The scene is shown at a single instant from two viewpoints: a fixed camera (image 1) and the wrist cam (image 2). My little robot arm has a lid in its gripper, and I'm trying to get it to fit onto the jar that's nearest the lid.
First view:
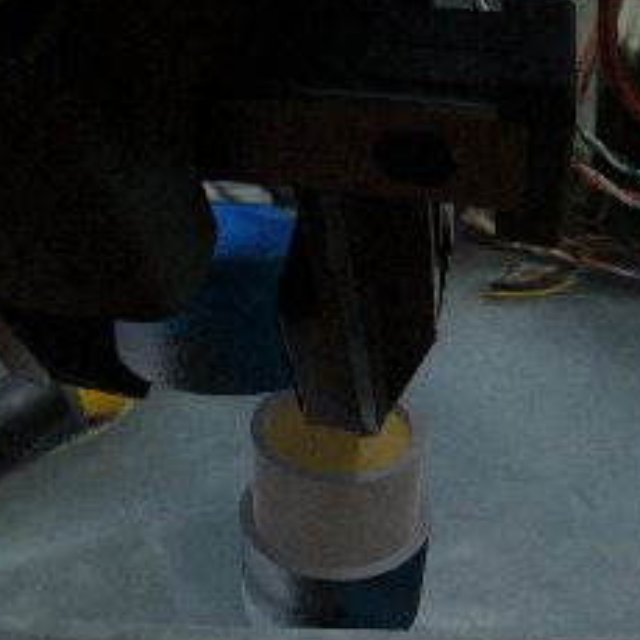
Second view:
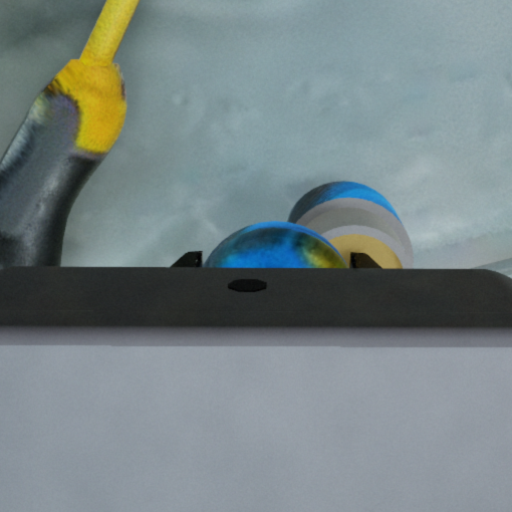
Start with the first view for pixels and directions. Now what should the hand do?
Swing the lid's rear end 3° left and 9° to the near side, pivoting on its leading end. Shift the lid 16.4 mm right and 5.1 mm to the near side. Then push it straight on.
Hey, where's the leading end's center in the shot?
(227, 348)
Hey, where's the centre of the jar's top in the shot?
(337, 425)
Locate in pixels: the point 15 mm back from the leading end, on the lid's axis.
(225, 253)
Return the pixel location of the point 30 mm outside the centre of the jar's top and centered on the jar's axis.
(337, 244)
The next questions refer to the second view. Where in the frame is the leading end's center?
(275, 300)
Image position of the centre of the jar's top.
(353, 284)
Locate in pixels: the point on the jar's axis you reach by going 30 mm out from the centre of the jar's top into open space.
(366, 337)
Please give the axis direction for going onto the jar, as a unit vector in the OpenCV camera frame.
[-0.01, -0.17, 0.99]
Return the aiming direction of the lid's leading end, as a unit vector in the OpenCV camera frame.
[-0.02, -0.01, 1.00]
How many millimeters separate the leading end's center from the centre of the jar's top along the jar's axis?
10.9 mm
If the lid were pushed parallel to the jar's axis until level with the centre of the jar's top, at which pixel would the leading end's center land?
(276, 283)
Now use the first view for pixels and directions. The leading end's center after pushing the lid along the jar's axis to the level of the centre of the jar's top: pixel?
(231, 407)
